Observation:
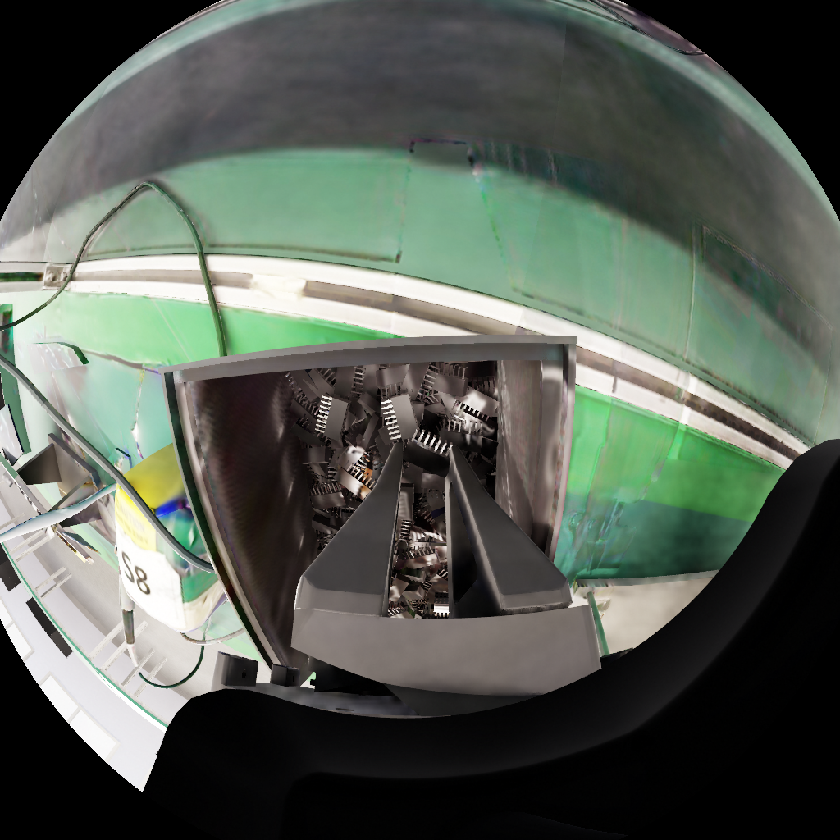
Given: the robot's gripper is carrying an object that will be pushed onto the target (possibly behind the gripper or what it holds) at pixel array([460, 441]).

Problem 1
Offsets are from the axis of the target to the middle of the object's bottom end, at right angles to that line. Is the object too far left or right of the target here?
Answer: left

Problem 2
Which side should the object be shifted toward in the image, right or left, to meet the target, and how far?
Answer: Right, 13.2 mm

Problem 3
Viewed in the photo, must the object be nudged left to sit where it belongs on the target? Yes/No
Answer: No

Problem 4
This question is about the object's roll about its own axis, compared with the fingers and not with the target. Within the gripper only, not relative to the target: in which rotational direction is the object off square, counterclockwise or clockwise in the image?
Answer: Clockwise

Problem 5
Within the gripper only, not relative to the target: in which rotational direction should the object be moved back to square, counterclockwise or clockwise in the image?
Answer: Counterclockwise

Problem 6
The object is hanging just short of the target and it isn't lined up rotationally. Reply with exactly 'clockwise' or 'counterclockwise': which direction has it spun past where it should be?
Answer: clockwise

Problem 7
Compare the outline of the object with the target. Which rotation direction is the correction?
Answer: Counterclockwise

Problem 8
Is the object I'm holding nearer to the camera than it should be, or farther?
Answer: It's nearer than it should be.

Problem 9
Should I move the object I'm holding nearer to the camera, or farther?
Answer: I should move it farther.
